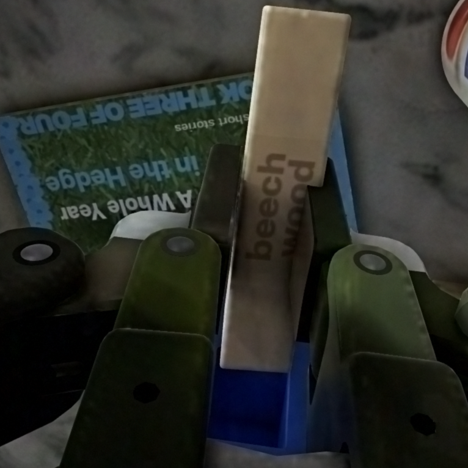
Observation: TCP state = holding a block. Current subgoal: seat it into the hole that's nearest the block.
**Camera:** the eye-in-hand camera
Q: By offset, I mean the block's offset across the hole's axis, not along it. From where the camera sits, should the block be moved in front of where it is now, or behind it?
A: in front
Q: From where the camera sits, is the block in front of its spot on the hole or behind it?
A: behind
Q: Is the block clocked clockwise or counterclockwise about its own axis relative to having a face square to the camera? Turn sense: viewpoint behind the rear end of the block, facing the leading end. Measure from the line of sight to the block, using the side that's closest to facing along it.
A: Counterclockwise
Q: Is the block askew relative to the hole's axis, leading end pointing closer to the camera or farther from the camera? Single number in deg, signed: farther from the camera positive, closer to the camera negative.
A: -7
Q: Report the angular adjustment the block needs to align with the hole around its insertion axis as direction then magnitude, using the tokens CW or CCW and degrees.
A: CW 5
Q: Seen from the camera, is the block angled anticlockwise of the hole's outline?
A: Yes
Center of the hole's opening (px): [248, 392]
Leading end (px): [254, 339]
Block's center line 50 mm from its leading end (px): [278, 128]
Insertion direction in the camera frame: [-0.12, 0.91, 0.39]
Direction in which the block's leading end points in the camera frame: [-0.10, 0.96, 0.27]
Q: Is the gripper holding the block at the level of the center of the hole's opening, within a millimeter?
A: No
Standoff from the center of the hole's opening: 13 mm
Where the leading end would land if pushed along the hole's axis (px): [248, 383]
